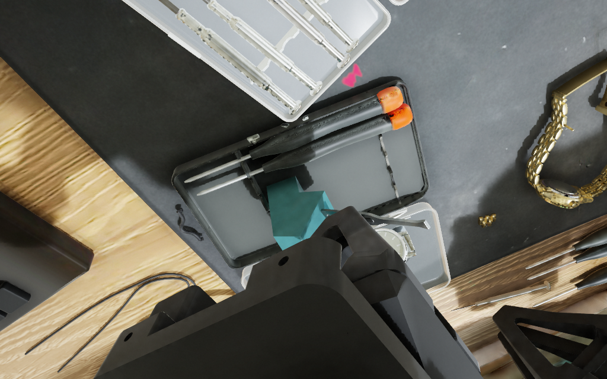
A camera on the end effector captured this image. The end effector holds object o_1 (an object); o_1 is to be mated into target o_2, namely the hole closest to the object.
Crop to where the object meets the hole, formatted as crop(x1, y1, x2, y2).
crop(270, 160, 370, 260)
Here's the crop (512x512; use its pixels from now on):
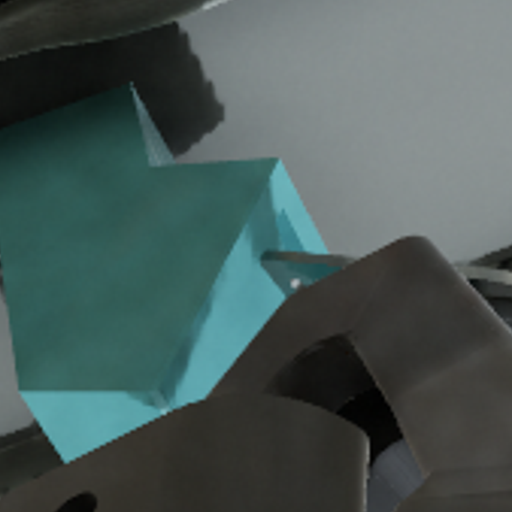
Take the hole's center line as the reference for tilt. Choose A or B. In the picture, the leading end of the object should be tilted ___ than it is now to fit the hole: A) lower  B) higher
A
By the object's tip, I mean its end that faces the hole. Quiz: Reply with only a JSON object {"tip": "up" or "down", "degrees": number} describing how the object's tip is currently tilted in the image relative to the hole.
{"tip": "up", "degrees": 4.0}
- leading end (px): [277, 279]
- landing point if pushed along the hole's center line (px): [265, 280]
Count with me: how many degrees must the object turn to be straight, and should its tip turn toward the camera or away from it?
24.3 degrees, toward the camera.
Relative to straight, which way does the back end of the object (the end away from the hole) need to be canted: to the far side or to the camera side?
Far side
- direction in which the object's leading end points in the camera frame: [-0.52, -0.01, 0.85]
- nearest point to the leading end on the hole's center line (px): [306, 249]
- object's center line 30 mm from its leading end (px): [485, 300]
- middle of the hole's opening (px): [294, 249]
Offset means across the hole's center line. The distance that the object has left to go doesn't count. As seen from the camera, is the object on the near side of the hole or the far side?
near
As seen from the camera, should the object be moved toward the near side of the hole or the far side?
far
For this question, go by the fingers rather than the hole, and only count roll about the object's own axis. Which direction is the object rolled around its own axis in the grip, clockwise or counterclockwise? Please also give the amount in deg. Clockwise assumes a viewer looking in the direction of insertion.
counterclockwise, 0.5 degrees
